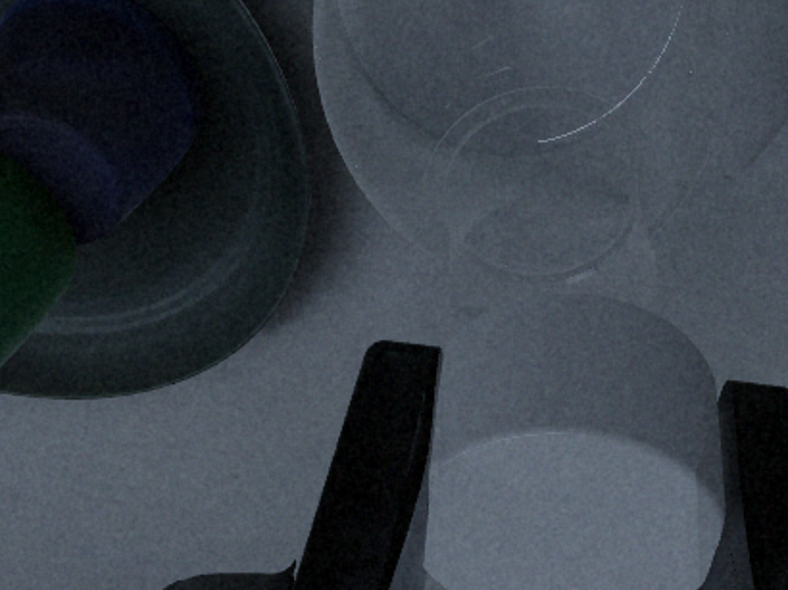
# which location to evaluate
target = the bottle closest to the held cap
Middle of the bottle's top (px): (543, 210)
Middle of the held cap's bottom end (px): (572, 407)
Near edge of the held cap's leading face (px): (557, 293)
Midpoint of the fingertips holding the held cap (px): (571, 427)
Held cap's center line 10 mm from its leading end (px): (568, 480)
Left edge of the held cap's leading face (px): (433, 412)
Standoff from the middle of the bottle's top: 42 mm
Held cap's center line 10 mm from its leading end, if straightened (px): (582, 477)
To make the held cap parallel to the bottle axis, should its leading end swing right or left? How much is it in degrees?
8° left
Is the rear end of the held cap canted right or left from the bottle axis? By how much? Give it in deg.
8° left
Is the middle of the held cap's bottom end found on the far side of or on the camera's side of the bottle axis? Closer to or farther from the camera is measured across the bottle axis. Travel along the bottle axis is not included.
Camera's side
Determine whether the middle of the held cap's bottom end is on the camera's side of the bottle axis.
Yes
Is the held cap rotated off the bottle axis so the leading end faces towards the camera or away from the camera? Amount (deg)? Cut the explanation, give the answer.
1° towards
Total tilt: 8°
